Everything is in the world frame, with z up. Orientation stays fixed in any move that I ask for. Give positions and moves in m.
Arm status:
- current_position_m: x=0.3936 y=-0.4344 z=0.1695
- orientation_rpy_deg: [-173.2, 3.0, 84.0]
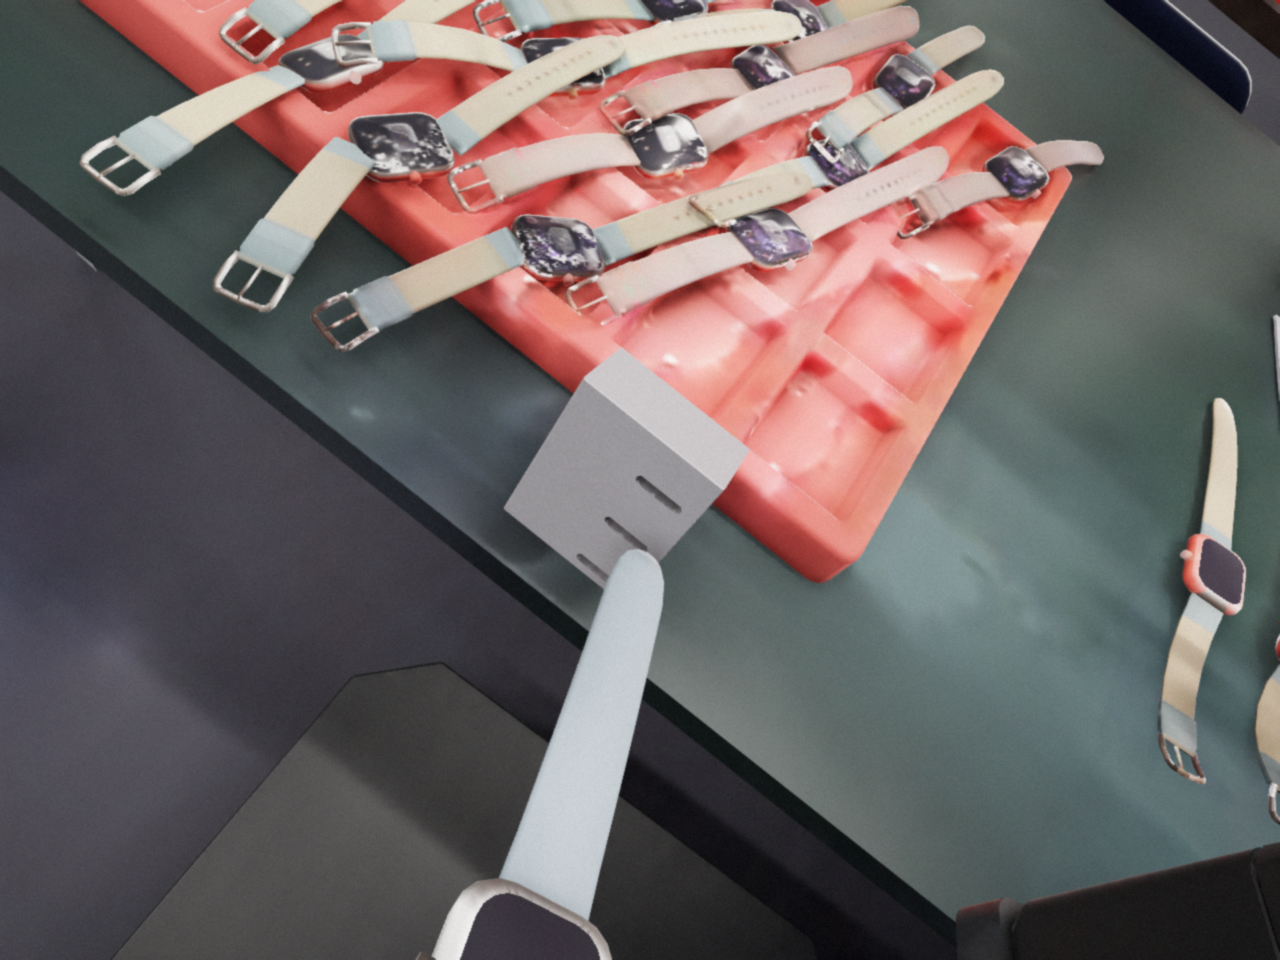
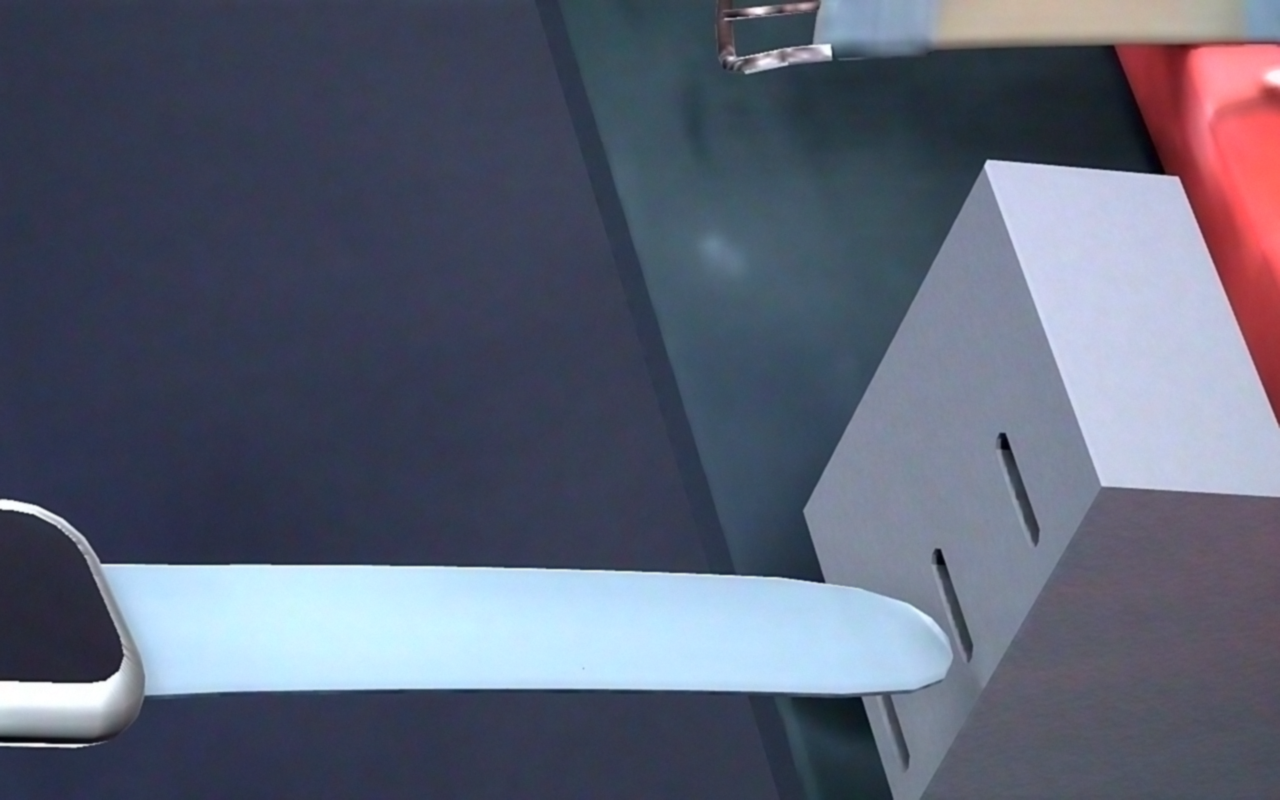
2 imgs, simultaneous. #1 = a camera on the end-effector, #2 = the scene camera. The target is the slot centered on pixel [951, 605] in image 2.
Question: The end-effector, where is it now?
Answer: x=0.3936 y=-0.4344 z=0.1695
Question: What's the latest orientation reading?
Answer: [-173.2, 3.0, 84.0]
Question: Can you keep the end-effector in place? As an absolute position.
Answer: x=0.3936 y=-0.4344 z=0.1695
